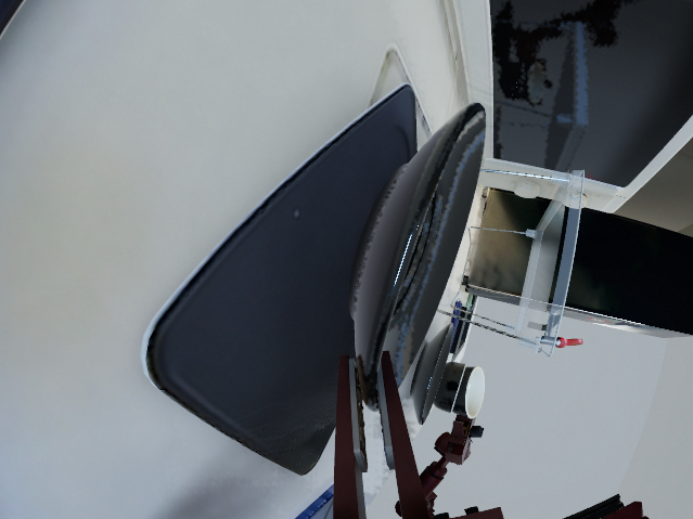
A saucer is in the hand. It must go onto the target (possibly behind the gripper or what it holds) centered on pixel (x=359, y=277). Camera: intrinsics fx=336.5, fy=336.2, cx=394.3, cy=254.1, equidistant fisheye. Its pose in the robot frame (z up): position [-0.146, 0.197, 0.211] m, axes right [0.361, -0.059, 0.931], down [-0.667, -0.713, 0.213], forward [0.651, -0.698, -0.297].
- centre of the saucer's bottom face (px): (389, 244)
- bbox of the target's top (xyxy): [129, 76, 420, 481]
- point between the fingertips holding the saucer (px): (367, 372)
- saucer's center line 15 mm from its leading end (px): (417, 254)
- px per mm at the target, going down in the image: 2.0
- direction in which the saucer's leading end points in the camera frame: [-0.91, -0.32, 0.25]
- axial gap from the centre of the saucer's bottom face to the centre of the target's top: 11 mm
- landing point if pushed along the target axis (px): (369, 240)
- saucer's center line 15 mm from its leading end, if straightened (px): (417, 250)

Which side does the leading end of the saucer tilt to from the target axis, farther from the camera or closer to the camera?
closer

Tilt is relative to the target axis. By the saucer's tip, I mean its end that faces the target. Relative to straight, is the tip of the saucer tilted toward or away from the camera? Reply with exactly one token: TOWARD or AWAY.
TOWARD

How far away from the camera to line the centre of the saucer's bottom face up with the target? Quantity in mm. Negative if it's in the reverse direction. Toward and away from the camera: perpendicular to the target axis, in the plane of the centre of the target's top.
-2

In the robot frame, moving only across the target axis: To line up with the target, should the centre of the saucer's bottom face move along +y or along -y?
-y

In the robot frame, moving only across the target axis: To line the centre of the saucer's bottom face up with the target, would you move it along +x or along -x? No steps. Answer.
-x

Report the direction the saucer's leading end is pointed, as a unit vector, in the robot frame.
[0.05, 0.11, -0.99]

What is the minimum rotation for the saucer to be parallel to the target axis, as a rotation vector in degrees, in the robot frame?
[-6, 3, 0]

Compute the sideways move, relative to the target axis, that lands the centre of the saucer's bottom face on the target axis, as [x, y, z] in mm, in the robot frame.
[-15.8, -11.6, 0.0]

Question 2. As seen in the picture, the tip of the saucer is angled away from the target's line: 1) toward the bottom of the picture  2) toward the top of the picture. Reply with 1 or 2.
2
